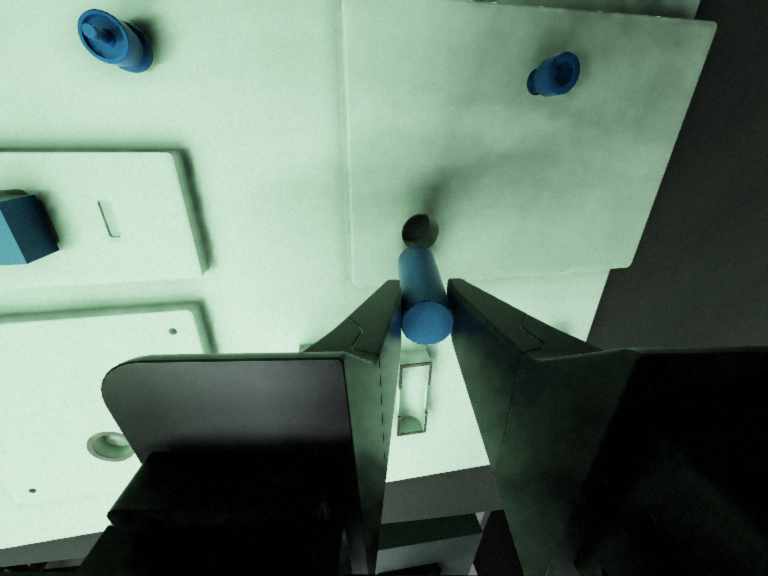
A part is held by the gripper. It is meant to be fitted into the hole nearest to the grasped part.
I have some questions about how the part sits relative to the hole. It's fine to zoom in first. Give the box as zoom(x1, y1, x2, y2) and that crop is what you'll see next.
zoom(370, 160, 560, 350)
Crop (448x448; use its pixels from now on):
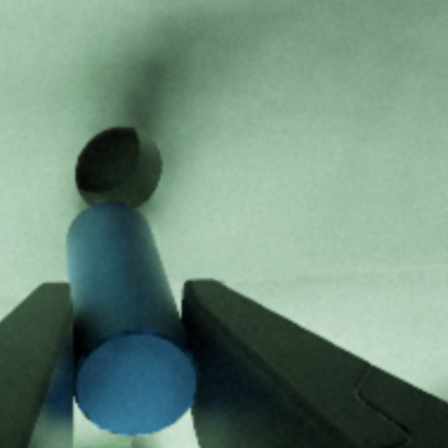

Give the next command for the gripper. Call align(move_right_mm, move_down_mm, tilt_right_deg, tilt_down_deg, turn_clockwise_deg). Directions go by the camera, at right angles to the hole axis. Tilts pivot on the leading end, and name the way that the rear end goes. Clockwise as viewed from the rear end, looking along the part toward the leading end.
align(3.8, -10.9, 12, 0, 0)

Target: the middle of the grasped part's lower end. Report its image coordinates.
(109,242)

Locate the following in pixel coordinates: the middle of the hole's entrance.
(119,171)

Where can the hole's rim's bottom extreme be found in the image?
(117,214)

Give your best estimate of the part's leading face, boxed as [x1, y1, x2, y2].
[65, 200, 152, 281]

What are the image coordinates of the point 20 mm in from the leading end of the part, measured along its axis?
(117,287)

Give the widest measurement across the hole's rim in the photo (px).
91

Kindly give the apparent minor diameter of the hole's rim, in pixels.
82

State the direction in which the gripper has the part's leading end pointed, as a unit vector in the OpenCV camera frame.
[0.02, -0.44, 0.90]

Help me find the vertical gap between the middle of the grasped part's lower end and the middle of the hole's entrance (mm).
8.1

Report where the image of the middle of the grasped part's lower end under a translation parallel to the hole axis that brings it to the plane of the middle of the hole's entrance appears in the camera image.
(97,227)

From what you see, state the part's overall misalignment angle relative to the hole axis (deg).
11.7
